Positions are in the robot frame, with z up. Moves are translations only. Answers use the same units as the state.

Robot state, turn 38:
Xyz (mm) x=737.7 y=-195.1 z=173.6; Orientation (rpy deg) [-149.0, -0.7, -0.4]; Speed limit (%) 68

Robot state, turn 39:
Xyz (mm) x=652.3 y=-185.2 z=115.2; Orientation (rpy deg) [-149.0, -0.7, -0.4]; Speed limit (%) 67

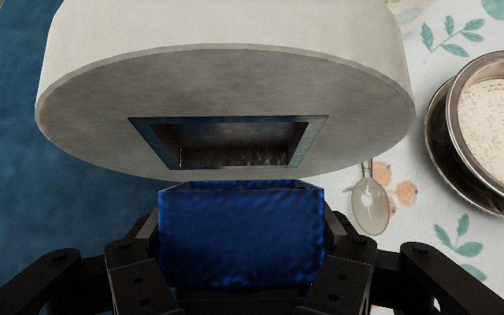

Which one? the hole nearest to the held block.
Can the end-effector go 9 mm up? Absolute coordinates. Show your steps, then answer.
Now at x=652.3 y=-185.2 z=115.2
Move by x=0.0 y=0.0 z=9.0
x: 652.3 + 0.0 = 652.3
y: -185.2 + 0.0 = -185.2
z: 115.2 + 9.0 = 124.2
Answer: x=652.3 y=-185.2 z=124.2
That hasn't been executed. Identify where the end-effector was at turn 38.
x=737.7 y=-195.1 z=173.6
